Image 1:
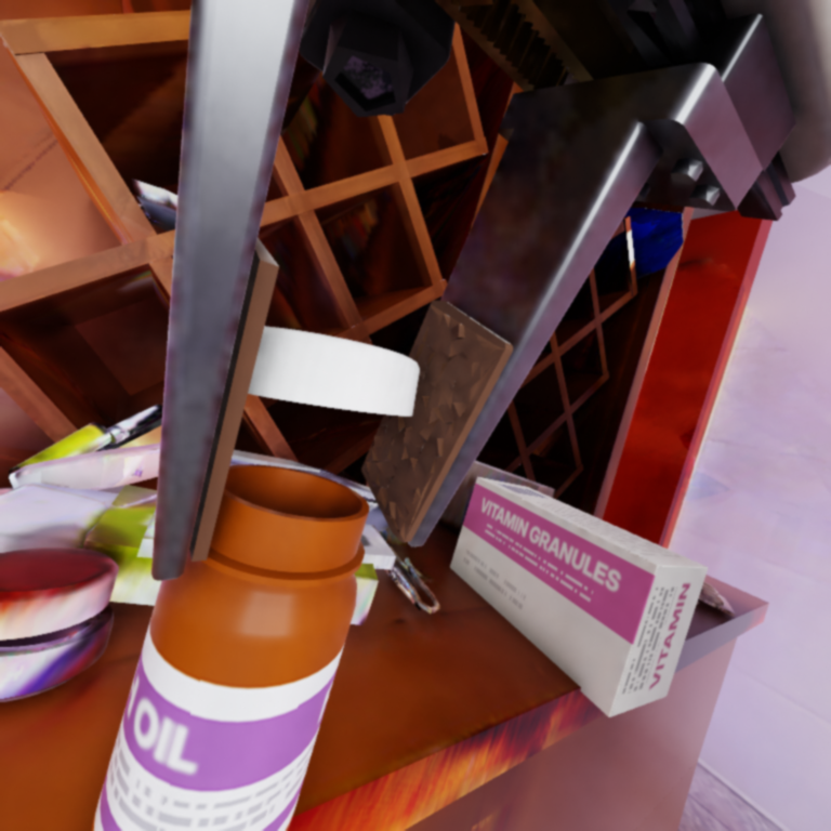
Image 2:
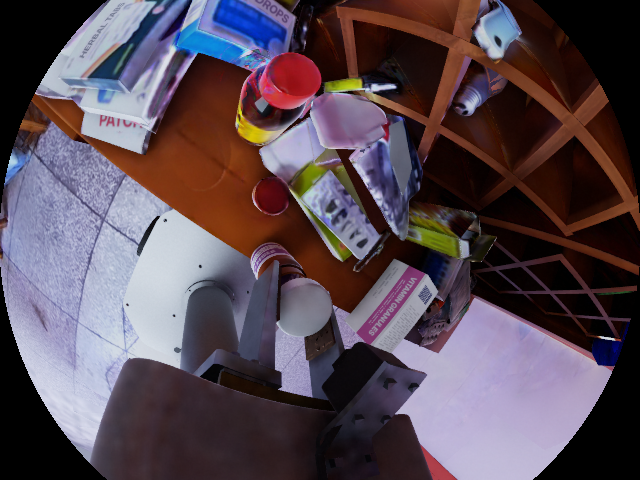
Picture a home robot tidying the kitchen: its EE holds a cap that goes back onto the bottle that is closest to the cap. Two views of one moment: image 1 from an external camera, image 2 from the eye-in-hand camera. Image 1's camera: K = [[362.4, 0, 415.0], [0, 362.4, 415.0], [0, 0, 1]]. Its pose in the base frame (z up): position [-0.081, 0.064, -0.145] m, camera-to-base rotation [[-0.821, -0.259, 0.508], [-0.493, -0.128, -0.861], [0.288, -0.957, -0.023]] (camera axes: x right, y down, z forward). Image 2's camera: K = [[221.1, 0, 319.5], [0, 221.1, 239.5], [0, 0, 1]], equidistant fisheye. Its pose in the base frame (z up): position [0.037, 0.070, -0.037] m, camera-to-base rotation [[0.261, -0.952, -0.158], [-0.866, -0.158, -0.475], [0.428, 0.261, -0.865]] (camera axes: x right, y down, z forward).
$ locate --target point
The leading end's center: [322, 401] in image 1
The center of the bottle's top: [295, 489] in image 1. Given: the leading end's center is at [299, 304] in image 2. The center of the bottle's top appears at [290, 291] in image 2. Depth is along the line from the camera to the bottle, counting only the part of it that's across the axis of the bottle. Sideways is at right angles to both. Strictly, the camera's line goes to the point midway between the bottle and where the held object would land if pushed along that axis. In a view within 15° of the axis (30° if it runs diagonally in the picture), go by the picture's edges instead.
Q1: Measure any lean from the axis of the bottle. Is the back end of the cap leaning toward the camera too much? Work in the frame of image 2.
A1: Yes
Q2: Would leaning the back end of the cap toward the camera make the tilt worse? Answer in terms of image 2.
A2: Yes
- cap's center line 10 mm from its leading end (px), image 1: [330, 352]
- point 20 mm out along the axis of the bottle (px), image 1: [323, 394]
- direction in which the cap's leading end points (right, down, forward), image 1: [-0.16, 0.99, 0.04]
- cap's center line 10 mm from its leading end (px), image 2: [304, 311]
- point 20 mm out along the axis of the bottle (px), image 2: [300, 305]
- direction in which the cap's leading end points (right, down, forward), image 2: [-0.38, -0.15, 0.91]
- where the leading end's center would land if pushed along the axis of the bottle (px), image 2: [290, 291]
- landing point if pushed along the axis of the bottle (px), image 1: [296, 489]
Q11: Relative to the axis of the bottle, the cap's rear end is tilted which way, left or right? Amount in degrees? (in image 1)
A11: 7 degrees left
